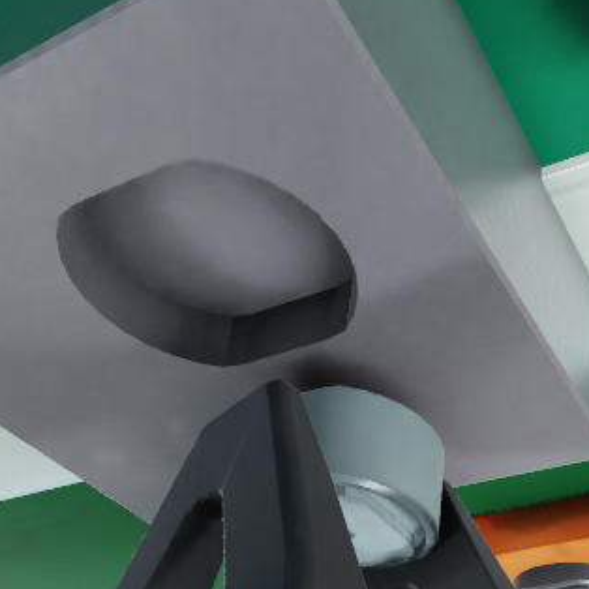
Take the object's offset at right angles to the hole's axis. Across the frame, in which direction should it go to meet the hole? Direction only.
left
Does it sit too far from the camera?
Yes.
